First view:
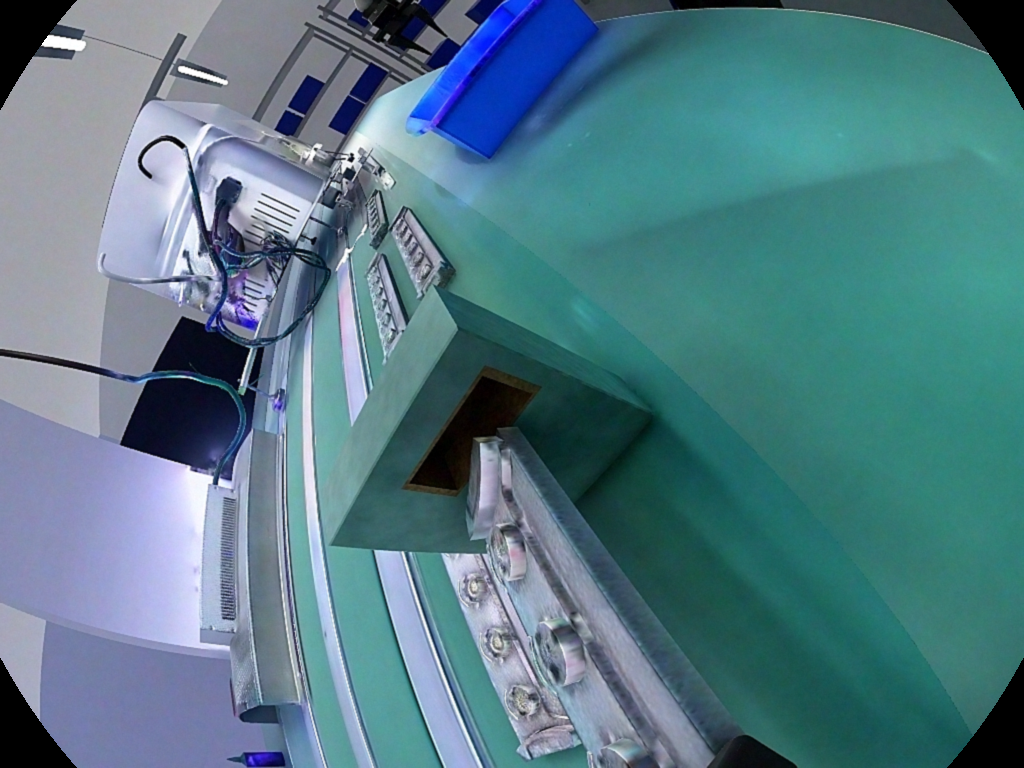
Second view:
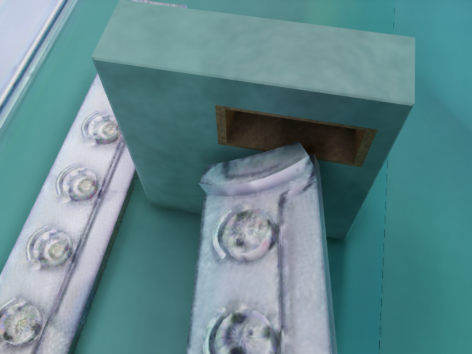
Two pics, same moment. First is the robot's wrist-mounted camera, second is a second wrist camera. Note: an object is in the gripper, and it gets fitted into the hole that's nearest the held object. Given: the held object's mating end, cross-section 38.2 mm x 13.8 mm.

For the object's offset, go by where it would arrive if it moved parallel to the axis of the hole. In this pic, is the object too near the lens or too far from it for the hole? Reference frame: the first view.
Too far

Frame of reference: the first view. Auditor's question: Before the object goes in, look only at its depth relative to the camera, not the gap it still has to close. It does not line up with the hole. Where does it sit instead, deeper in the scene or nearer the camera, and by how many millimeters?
Deeper in the scene, 15.0 mm

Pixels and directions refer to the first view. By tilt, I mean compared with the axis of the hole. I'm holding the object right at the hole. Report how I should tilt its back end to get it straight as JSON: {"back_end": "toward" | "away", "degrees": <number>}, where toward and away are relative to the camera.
{"back_end": "away", "degrees": 13}

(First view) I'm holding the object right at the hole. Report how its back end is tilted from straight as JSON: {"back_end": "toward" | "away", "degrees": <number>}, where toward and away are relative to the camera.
{"back_end": "toward", "degrees": 13}

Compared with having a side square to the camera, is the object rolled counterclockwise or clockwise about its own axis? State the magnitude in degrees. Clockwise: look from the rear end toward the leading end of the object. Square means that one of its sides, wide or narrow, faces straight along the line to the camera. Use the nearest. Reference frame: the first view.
clockwise, 26°

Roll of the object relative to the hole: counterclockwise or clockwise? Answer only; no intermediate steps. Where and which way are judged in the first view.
counterclockwise

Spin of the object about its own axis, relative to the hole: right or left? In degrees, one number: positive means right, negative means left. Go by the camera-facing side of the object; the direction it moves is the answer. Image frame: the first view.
-24
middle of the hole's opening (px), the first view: (468, 440)
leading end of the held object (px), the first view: (488, 479)
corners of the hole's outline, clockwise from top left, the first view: (482, 375), (532, 393), (457, 490), (408, 483)
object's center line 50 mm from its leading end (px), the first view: (556, 606)
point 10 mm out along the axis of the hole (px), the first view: (479, 465)
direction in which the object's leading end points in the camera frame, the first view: [-0.35, -0.41, 0.84]
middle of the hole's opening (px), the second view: (291, 137)
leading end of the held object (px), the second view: (259, 166)
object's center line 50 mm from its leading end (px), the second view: (257, 305)
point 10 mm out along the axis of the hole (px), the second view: (287, 163)
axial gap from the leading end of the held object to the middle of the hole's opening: 5.5 mm
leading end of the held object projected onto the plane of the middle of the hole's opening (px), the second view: (261, 153)
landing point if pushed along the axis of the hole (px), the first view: (482, 467)
